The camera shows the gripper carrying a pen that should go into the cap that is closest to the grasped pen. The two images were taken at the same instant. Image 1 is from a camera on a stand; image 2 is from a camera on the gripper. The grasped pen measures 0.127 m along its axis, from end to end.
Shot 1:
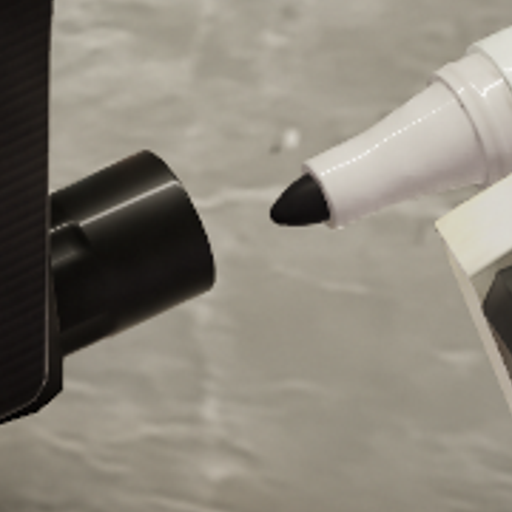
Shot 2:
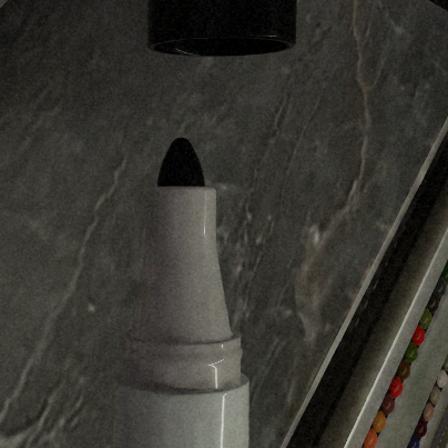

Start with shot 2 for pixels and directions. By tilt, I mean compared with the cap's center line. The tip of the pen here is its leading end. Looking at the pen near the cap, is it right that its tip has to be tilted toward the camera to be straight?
Yes
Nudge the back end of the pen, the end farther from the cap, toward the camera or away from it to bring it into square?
Away from it
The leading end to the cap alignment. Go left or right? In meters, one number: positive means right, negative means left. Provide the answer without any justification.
+0.0037
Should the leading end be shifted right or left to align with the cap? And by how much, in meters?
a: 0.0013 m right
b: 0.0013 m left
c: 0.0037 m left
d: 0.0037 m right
d
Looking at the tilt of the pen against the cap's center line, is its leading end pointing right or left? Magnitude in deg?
0°
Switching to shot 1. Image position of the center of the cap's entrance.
[176, 219]
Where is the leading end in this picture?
[270, 218]
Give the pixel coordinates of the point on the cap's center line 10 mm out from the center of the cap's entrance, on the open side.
[272, 174]
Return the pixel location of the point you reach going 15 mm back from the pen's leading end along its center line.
[416, 151]
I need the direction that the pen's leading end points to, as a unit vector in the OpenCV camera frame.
[-0.90, 0.40, -0.16]
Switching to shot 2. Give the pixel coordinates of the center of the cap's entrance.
[220, 47]
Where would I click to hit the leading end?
[181, 137]
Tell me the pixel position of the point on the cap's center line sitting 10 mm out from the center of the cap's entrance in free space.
[219, 154]
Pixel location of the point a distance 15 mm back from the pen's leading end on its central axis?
[180, 290]
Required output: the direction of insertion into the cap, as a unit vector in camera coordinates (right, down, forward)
[0.00, -0.99, -0.17]
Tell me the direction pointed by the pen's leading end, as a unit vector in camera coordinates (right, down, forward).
[0.00, -1.00, -0.10]
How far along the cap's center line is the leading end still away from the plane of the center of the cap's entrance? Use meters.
0.0084 m
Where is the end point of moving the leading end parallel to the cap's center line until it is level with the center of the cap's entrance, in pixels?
[181, 48]
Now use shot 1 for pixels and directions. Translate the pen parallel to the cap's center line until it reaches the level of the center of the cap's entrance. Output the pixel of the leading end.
[190, 256]
